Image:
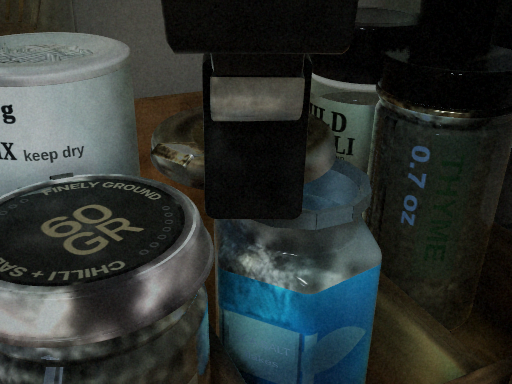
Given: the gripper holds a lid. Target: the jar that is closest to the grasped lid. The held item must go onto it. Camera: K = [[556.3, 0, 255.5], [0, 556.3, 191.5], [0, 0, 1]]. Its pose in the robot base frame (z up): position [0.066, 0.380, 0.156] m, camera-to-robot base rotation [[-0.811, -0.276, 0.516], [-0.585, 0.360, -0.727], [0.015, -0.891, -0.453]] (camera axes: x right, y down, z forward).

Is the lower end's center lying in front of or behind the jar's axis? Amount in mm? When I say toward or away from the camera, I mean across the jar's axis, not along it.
9 mm in front

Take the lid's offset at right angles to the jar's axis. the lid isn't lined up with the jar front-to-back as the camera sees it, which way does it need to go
back, away from the camera

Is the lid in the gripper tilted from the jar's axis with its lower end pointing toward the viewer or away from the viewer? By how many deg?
1° away

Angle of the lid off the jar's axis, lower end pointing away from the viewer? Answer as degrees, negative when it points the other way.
1

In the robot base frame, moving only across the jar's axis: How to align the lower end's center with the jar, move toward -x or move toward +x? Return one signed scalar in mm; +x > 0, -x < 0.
-8

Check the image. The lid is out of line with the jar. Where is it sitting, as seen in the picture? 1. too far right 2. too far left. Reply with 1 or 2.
2

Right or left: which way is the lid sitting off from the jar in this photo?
left

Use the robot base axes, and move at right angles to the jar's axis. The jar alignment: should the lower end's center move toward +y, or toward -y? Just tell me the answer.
-y

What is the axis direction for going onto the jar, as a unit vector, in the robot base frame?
[0.00, 0.00, -1.00]

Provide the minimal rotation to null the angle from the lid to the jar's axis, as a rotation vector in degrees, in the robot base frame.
[1, 0, 0]

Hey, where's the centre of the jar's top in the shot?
(297, 178)

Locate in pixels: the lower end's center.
(243, 151)

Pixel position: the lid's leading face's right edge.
(335, 153)

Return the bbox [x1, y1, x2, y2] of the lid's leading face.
[150, 120, 335, 194]

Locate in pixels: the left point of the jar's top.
(223, 176)

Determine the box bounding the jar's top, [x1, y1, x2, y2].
[224, 150, 371, 214]

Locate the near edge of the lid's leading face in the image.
(237, 195)

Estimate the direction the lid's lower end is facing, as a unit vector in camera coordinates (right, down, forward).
[-0.01, 0.88, 0.47]

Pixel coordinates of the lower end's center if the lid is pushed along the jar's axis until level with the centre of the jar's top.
(243, 190)
